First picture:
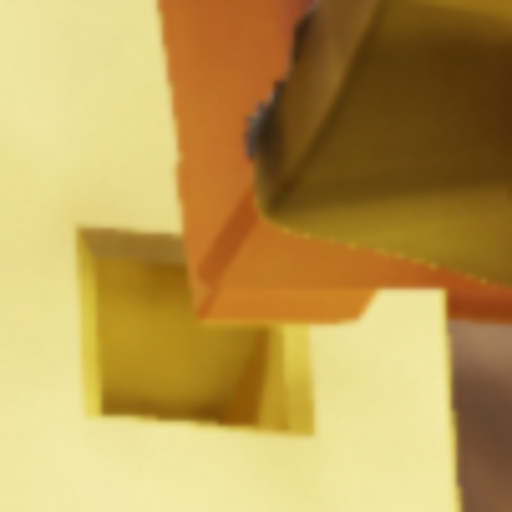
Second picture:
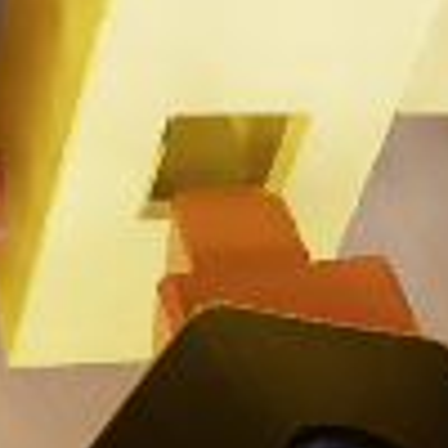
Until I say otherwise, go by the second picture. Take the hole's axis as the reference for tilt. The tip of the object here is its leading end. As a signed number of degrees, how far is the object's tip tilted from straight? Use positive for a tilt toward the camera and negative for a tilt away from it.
-9.1°

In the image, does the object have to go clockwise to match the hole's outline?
Yes.

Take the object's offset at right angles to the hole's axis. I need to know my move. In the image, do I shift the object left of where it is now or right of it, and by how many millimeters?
Right of it, 2 mm

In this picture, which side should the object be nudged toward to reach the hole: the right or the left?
It should be nudged toward the right.

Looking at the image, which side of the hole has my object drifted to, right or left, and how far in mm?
Left, 2 mm
